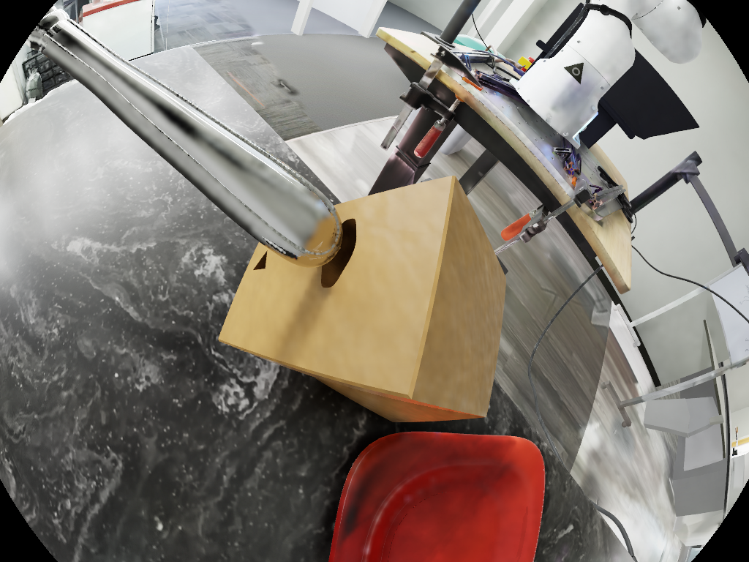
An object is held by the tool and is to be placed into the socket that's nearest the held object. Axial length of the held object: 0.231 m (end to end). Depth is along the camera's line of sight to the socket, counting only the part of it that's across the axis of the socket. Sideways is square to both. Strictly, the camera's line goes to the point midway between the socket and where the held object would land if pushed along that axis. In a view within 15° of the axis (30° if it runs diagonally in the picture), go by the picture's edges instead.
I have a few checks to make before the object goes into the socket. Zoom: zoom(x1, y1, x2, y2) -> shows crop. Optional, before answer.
zoom(50, 60, 390, 400)
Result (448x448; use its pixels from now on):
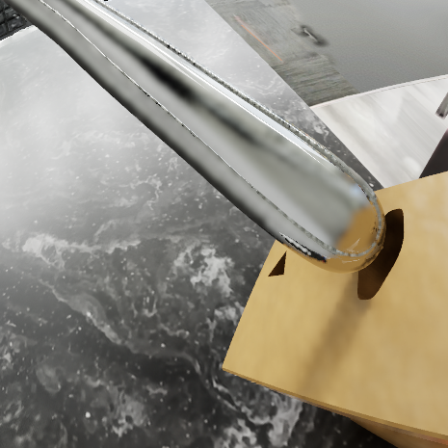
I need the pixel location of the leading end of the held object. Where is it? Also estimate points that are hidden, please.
(378, 249)
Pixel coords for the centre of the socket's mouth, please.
(380, 251)
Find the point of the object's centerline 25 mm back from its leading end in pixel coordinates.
(283, 176)
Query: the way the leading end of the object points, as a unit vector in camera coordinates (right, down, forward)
[0.66, 0.50, 0.57]
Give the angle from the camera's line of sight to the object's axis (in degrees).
65
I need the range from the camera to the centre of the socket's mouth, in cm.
8.2 cm
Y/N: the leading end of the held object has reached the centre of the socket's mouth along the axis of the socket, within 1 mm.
yes
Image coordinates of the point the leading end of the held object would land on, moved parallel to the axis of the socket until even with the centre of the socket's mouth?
(380, 251)
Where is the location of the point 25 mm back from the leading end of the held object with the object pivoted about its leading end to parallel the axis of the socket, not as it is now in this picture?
(289, 176)
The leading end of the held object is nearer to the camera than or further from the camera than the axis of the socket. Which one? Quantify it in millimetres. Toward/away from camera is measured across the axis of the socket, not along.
0.1 mm further
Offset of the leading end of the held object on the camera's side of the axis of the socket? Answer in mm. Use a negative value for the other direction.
-0.1
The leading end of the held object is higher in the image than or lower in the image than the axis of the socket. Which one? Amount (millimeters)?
0.1 mm higher
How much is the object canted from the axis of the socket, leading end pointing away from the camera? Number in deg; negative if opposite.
-9
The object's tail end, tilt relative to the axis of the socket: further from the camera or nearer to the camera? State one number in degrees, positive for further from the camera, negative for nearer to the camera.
9
